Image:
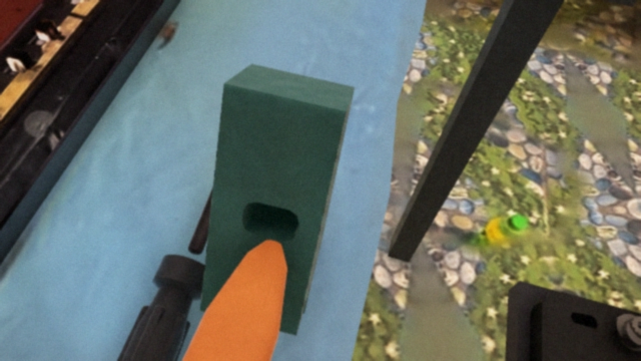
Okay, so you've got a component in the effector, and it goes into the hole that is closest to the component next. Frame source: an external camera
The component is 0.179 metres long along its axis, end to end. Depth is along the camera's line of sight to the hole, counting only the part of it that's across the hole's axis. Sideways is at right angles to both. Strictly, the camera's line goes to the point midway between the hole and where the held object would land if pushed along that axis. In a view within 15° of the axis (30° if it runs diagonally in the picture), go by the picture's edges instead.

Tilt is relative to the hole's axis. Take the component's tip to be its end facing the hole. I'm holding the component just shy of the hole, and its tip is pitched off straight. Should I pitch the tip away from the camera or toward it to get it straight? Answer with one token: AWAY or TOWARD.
AWAY

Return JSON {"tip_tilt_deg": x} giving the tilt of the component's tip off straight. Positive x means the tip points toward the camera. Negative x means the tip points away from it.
{"tip_tilt_deg": 5.4}

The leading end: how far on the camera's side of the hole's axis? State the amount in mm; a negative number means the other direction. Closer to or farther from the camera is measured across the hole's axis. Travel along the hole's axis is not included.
-3

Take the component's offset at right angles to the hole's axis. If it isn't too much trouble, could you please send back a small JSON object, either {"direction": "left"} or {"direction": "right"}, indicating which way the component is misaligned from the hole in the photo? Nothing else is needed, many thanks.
{"direction": "right"}

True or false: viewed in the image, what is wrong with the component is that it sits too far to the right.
True
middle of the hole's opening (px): (270, 221)
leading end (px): (272, 247)
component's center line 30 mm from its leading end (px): (239, 330)
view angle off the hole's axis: 32.4 degrees
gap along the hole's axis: 6 mm
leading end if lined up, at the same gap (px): (264, 233)
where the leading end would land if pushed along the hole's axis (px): (277, 236)
